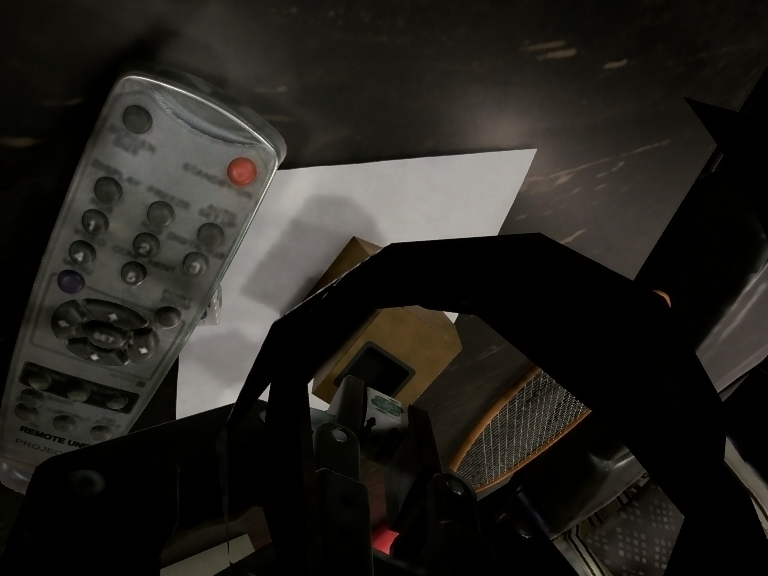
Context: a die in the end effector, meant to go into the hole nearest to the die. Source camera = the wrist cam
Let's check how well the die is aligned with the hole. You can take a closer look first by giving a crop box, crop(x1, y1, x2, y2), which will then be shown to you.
crop(290, 310, 460, 480)
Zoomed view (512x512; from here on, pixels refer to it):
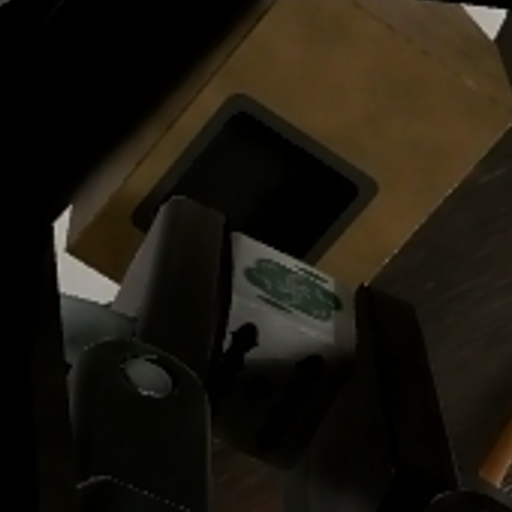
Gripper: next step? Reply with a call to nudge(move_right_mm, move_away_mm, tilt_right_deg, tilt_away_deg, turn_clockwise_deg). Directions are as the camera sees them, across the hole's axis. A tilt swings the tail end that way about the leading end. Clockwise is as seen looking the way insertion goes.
nudge(-0.2, 1.6, 1, 7, 9)
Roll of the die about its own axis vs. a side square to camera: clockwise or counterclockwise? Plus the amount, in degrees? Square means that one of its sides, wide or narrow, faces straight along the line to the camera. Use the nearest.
28° clockwise
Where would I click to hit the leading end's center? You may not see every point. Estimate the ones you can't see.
(260, 312)
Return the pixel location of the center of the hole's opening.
(254, 203)
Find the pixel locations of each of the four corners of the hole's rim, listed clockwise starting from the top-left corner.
(239, 107), (363, 189), (269, 295), (145, 217)
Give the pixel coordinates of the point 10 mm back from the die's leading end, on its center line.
(260, 358)
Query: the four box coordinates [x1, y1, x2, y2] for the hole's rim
[145, 107, 363, 295]
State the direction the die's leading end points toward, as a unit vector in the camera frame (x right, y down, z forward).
[-0.01, -0.27, 0.96]
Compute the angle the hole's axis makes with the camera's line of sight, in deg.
31
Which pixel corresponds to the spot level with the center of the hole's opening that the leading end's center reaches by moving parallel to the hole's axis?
(255, 192)
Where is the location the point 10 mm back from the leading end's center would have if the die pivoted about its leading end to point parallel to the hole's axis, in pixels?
(262, 367)
